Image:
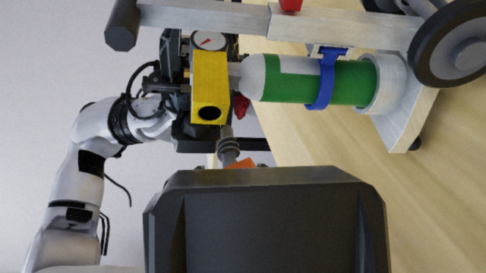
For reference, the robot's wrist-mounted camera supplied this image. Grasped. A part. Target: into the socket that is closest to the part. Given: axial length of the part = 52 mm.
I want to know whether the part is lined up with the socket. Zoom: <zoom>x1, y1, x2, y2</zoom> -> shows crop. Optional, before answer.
<zoom>180, 70, 280, 170</zoom>
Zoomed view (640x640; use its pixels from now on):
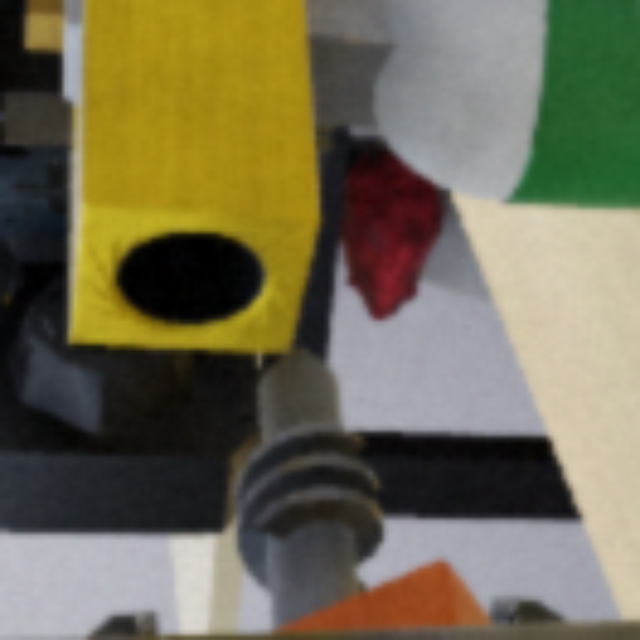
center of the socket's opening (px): x=190, y=283
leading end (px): x=296, y=357
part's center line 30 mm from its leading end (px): x=314, y=593
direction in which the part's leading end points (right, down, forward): [-0.08, -0.64, 0.76]
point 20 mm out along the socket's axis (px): x=197, y=475
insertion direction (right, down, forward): [-0.09, -0.82, 0.56]
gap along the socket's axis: 2.9 mm
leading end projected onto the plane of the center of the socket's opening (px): x=294, y=331
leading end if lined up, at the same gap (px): x=191, y=310
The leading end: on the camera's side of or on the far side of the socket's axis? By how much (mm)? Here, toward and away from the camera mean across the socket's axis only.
far side, 7.7 mm
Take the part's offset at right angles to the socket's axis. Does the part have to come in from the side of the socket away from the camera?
Yes
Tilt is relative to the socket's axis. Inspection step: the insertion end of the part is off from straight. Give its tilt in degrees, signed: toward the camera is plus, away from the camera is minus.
-15.2°
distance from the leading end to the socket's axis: 11.8 mm
